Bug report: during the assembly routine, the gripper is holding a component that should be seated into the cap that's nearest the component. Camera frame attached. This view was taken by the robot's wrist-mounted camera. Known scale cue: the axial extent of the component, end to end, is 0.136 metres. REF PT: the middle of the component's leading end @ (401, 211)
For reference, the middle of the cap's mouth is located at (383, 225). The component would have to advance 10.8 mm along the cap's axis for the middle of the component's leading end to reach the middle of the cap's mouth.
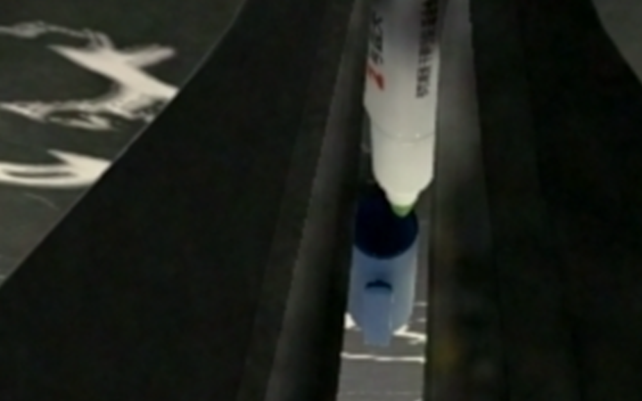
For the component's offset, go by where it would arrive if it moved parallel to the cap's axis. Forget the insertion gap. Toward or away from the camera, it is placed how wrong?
Too much toward the camera

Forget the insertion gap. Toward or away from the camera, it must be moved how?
Away from the camera

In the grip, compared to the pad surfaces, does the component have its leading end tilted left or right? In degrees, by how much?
0°

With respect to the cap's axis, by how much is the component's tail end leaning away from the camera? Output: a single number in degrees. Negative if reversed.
-1

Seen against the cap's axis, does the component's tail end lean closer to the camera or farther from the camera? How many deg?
closer, 1°

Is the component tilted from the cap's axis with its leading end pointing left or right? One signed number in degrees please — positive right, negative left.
0

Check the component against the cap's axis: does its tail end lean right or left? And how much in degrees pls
0°

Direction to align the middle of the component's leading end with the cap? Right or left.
left

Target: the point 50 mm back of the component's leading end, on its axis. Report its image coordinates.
(410, 42)

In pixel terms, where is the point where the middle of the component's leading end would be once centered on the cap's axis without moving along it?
(384, 198)

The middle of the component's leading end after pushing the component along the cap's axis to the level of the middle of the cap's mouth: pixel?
(399, 238)
